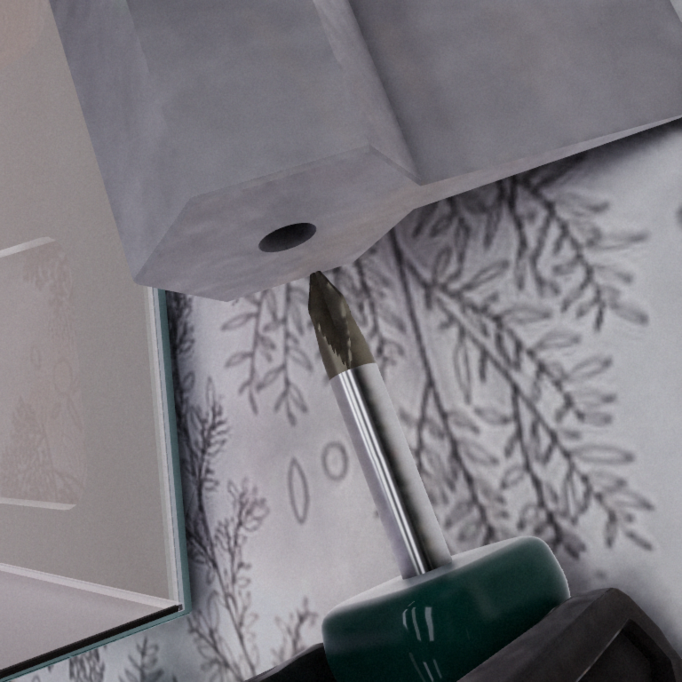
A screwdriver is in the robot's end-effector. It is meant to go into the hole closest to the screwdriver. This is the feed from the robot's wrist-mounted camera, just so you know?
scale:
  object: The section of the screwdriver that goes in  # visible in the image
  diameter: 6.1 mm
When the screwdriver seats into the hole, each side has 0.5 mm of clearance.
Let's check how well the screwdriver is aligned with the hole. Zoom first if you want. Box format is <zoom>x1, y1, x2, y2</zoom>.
<zoom>190, 200, 520, 530</zoom>
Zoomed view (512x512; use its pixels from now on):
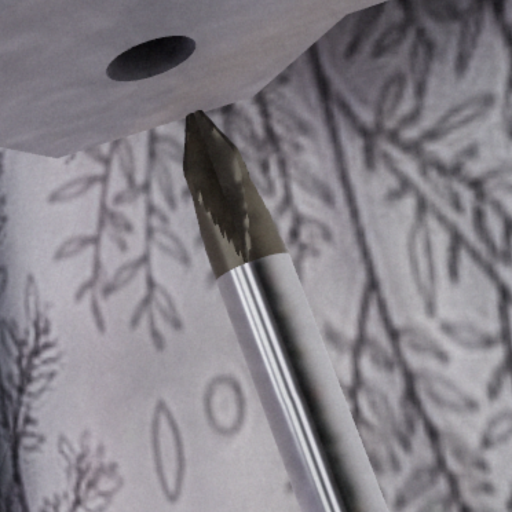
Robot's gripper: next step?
Shift the screwdriver 1.7 mm left and 7.1 mm towards the camera. Then slide it straight in.
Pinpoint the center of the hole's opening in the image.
[151, 59]
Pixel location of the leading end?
[194, 114]
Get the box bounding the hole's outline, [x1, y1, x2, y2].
[106, 35, 196, 81]
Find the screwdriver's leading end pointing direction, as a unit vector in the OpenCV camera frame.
[-0.35, -0.91, 0.22]
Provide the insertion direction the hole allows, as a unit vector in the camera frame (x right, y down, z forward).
[-0.33, -0.92, 0.23]
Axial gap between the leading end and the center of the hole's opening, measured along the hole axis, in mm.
2.8 mm
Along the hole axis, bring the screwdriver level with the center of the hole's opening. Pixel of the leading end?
[183, 82]
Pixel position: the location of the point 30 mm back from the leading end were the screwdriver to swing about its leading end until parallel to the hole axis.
[324, 476]
